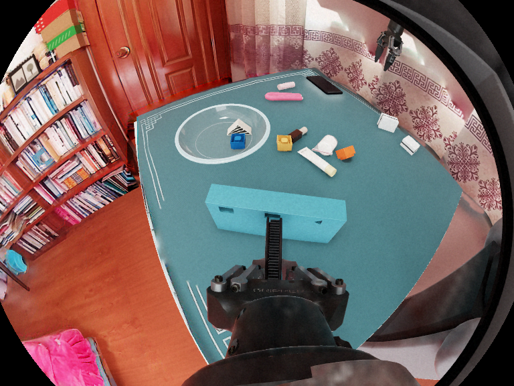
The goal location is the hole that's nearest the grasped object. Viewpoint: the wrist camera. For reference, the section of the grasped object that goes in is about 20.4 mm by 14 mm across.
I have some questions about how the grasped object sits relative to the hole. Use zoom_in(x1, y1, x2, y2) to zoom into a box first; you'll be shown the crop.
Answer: zoom_in(220, 190, 320, 290)
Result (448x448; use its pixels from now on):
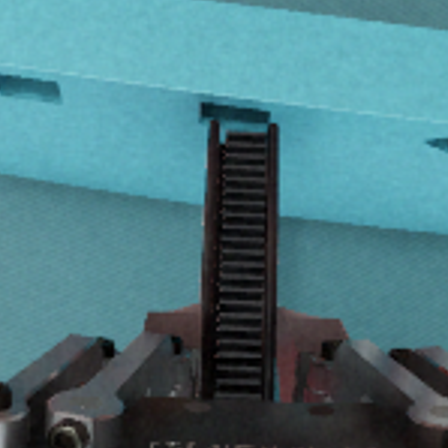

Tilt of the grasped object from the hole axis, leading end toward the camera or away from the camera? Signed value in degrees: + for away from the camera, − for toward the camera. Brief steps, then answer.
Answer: If it were straight, the grasped object would be seen about 64° from end-on
It's seen about 63° from end-on
Its back end leans 64 - 63 = 1° toward the camera, so its leading end points away from the camera
=> 1

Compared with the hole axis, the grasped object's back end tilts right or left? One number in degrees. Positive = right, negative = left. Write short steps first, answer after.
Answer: Leading end at (242, 130)
50 mm back along its center line: (237, 293)
If it were straight, that would be at (219, 292)
The difference has a component of 18.4 px right
At about 3.68 px/mm, that's 18.4 / 3.68 = 5.0 mm
Its back end leans asin(5.0 / 50) = 6° that way, so its leading end points left
=> 6

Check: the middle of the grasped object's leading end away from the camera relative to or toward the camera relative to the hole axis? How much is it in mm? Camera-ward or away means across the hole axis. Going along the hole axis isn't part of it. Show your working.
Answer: Leading end at (242, 130), hole at (234, 118)
Gap along the axis ≈ 4.0 mm
Pushed straight in, it lands at (244, 118)
Its miss has a component of 0.5 px toward the camera
Scale that way ≈ 1.53 px/mm
Offset = 0.5 / 1.53 = 0.3 mm
=> toward, 0.3 mm

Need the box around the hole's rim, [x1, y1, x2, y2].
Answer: [199, 101, 271, 133]

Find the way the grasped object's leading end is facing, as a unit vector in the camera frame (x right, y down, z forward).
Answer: [0.07, -0.83, 0.56]

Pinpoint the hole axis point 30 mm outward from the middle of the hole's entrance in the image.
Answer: (220, 210)

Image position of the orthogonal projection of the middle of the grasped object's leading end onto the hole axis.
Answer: (232, 129)
